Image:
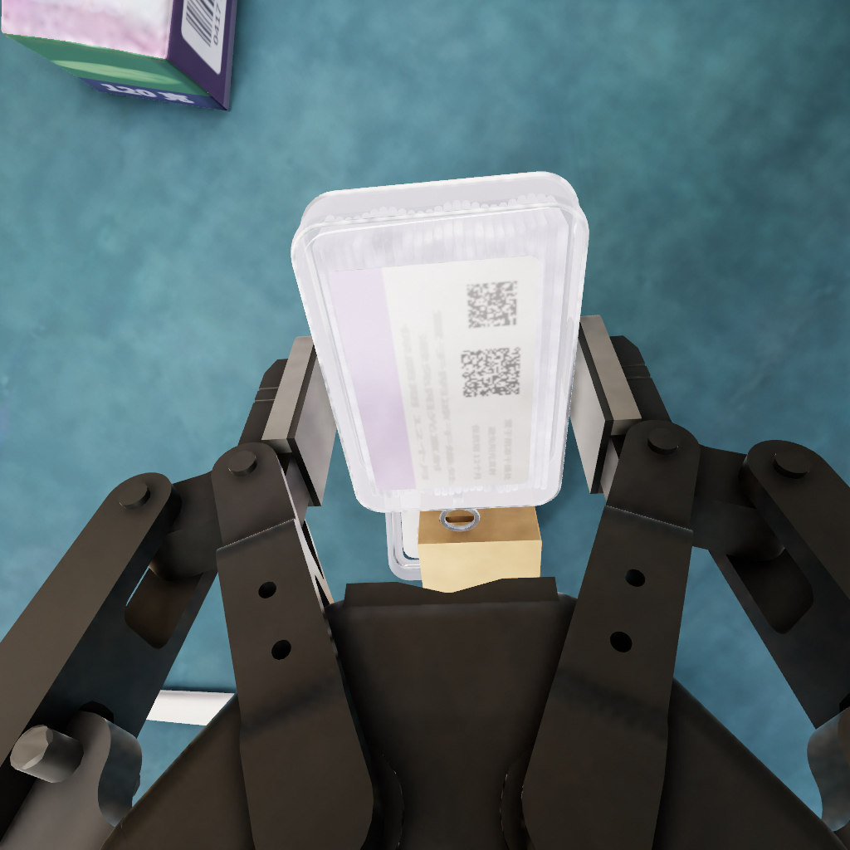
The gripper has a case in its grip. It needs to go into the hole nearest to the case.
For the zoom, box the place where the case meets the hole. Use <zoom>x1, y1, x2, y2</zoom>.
<zoom>390, 380, 580, 570</zoom>
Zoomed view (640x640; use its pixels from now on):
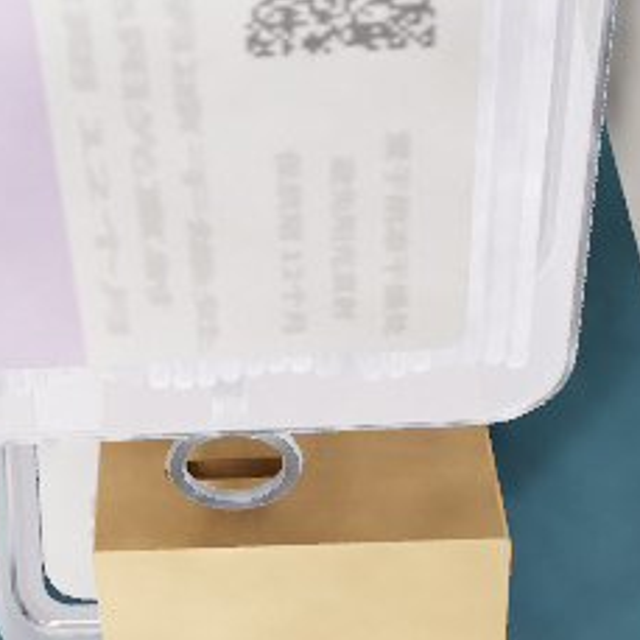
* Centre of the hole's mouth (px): (232, 468)
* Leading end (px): (237, 505)
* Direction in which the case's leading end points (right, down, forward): [0.10, 0.75, 0.65]
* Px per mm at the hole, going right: 10.2
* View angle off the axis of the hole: 45°
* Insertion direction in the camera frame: [0.09, 0.82, 0.56]
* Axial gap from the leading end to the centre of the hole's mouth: 1 mm
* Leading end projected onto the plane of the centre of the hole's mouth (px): (238, 514)

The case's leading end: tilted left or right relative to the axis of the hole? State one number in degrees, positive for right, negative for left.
1

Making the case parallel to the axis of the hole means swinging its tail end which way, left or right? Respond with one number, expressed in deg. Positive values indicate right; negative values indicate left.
1

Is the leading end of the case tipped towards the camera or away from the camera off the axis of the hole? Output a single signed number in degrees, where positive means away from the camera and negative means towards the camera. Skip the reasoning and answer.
6

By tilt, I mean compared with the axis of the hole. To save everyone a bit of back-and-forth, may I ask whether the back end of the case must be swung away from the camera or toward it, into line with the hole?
Away

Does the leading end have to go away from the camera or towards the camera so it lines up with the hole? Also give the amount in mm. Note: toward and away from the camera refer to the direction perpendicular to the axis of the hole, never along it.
Away, 6 mm

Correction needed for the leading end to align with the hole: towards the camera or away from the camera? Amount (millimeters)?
Away, 6 mm
